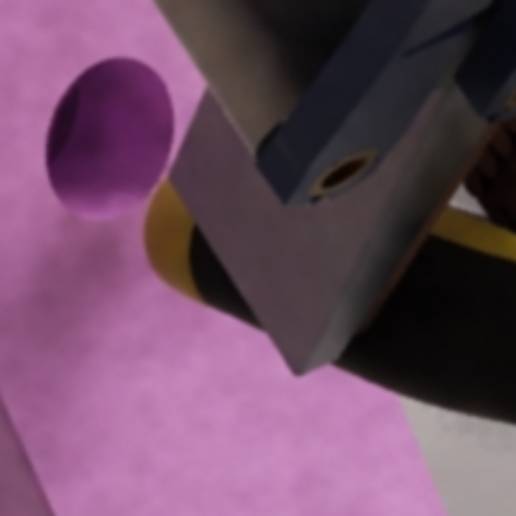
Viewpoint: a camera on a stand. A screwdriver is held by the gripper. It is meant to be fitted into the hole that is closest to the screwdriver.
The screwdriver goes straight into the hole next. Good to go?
No. Shift the screwdriver 4.8 mm up in the image and 5.8 mm closer to the camera. Then guide it straight in.
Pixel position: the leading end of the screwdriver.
[178, 217]
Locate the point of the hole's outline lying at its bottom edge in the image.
[82, 217]
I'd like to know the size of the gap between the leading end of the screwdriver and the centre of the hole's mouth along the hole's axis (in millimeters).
5.9 mm
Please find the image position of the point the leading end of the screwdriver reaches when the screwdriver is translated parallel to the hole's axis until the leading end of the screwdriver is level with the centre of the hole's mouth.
[137, 203]
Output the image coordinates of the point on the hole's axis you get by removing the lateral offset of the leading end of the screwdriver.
[151, 153]
